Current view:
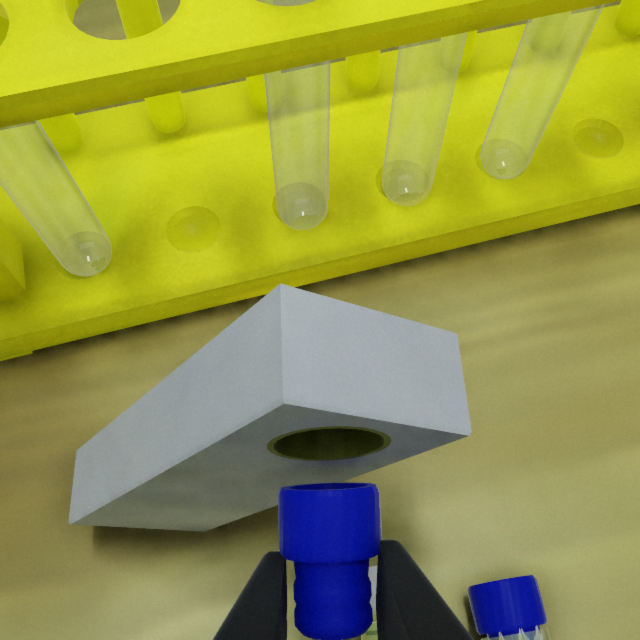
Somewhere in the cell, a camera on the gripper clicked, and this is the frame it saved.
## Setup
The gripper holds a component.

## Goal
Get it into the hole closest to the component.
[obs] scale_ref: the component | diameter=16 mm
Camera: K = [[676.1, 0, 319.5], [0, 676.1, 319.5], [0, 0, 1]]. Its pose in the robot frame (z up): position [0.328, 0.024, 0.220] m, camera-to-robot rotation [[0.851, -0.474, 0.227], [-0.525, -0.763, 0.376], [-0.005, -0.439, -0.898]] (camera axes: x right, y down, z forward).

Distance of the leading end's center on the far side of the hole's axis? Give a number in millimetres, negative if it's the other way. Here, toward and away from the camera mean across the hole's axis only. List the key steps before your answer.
Leading end at [328, 486], hole at [329, 444]
Gap along the axis ≈ 5.1 mm
Pushed straight in, it lands at [326, 454]
Its miss has a component of 9.6 px away from the camera
Scale that way ≈ 1.69 px/mm
Offset = 9.6 / 1.69 = 5.7 mm
=> 5.7
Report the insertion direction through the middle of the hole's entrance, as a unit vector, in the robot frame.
[0.49, 0.87, 0.00]
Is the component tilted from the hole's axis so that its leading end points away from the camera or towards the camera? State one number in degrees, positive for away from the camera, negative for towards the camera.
-16
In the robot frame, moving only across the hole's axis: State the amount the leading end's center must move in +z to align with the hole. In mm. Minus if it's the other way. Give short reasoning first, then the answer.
Move right ≈ 0.4 mm, along [0.87, -0.49, 0.02]
Move away from the camera ≈ -5.7 mm, along [0.02, -0.01, -1.00]
z: 0.4 × 0.02 + -5.7 × -1.0 = 5.7 mm
=> 5.7
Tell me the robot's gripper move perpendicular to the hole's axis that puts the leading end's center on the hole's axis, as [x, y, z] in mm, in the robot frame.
[0.3, -0.2, 5.7]
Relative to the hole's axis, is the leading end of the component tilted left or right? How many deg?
1 degree right
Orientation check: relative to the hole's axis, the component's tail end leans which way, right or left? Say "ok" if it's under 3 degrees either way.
ok
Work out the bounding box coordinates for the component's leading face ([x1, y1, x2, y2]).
[277, 482, 379, 490]
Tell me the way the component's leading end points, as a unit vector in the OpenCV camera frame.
[-0.04, -0.99, 0.17]
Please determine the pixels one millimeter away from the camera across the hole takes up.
1.8
